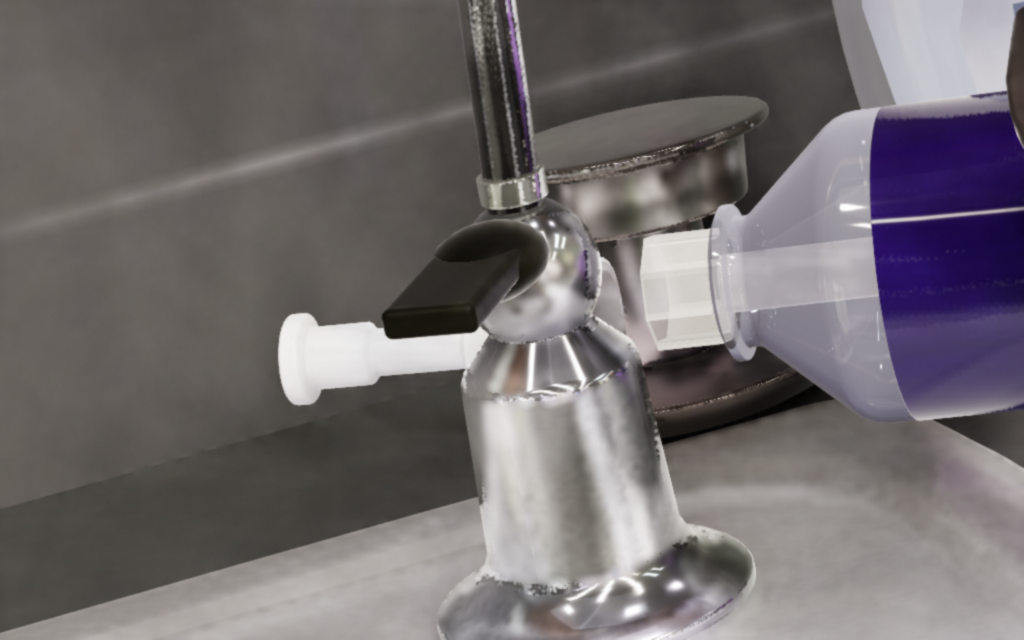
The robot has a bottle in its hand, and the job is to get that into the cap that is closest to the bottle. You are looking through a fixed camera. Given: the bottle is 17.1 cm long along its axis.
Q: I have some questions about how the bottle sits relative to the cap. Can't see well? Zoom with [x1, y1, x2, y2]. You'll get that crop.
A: [460, 60, 1010, 610]
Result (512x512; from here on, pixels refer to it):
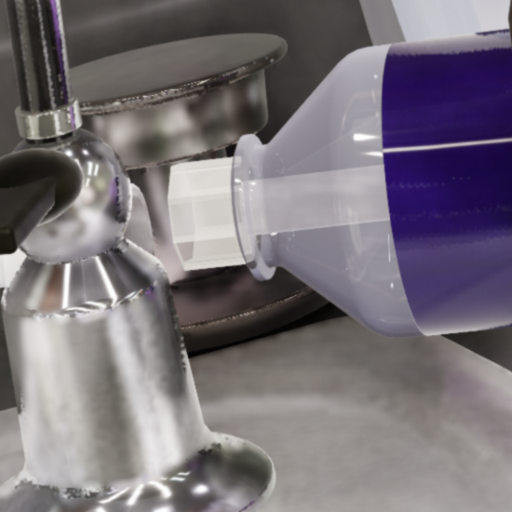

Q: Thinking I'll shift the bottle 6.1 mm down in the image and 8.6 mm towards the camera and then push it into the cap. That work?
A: Not yet. Swing the bottle's tail end 3 degrees down in the image, pivoting on its leading end. Then make that move, and slide it straight in.
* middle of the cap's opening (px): (138, 256)
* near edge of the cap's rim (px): (123, 257)
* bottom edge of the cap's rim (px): (142, 318)
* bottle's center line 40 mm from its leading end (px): (422, 189)
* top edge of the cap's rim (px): (134, 194)
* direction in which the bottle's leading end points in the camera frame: [-0.95, 0.11, 0.28]
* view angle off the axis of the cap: 76 degrees
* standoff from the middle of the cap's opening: 5.9 mm
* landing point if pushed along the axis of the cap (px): (148, 218)
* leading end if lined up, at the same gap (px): (173, 254)
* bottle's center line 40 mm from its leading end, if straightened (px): (423, 200)
